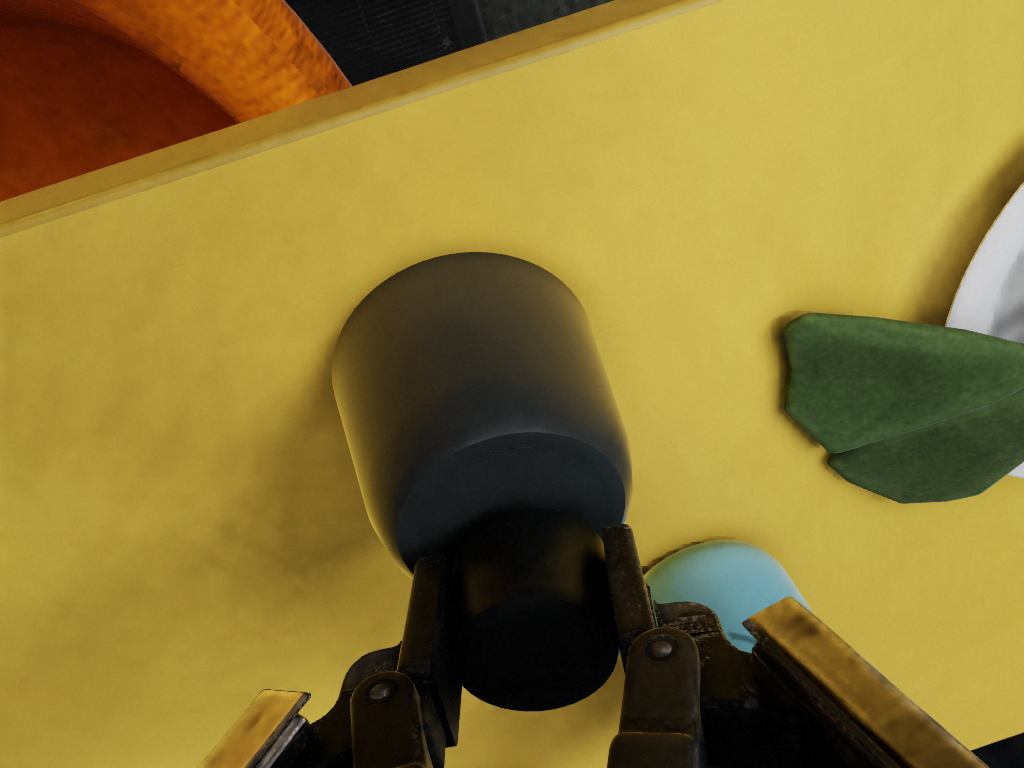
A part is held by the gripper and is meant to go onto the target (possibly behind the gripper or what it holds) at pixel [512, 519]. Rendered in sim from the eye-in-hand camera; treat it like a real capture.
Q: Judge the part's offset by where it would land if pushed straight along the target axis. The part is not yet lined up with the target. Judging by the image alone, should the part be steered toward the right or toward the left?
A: Toward the left

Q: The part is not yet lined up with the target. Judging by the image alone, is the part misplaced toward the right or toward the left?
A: Toward the right

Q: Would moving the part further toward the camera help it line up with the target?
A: Yes

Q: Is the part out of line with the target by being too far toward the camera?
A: No

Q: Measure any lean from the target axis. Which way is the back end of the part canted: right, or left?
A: It's canted left.

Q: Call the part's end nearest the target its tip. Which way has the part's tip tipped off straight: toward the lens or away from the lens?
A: Away from the lens, by 5°.

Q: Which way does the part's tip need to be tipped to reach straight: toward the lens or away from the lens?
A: Toward the lens, by 5°.
